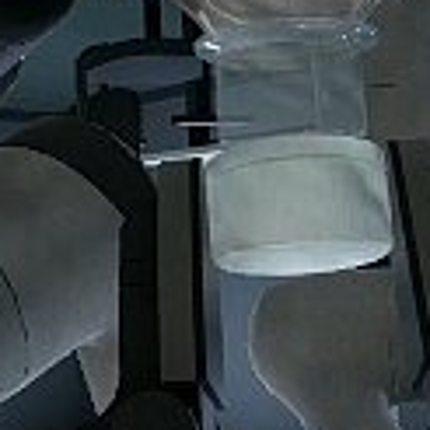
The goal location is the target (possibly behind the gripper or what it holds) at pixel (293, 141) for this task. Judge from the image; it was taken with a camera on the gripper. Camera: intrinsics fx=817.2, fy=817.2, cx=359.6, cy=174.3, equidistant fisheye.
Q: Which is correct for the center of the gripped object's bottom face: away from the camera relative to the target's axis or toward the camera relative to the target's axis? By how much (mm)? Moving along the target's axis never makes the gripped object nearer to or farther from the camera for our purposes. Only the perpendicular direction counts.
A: Unclear from this view: probably between 15.0 mm toward and 13.0 mm away. I'd look again from closer, or from another side.

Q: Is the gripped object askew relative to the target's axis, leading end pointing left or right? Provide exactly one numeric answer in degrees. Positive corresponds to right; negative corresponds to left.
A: 0

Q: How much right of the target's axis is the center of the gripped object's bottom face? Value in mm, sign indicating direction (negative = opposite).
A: -0.1

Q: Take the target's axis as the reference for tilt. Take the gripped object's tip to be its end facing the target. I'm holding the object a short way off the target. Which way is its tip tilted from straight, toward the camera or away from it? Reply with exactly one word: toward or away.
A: away

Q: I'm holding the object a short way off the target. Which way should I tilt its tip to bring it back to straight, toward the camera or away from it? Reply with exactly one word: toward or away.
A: toward

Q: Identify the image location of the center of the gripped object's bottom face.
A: [294, 164]

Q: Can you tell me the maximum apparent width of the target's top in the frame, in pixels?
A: 149

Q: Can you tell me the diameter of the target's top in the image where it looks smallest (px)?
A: 13

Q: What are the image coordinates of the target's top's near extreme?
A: [293, 134]

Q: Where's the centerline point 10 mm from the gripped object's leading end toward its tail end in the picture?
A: [299, 222]

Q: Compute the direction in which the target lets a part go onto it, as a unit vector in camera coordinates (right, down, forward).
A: [-0.08, -1.00, 0.04]

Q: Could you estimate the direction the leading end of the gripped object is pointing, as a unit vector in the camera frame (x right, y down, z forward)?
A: [-0.10, -0.96, 0.27]

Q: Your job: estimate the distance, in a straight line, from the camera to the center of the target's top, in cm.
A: 13.7 cm

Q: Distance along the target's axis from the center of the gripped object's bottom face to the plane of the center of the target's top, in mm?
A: 3.9 mm

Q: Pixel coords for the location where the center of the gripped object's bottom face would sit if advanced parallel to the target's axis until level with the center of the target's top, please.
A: [293, 141]
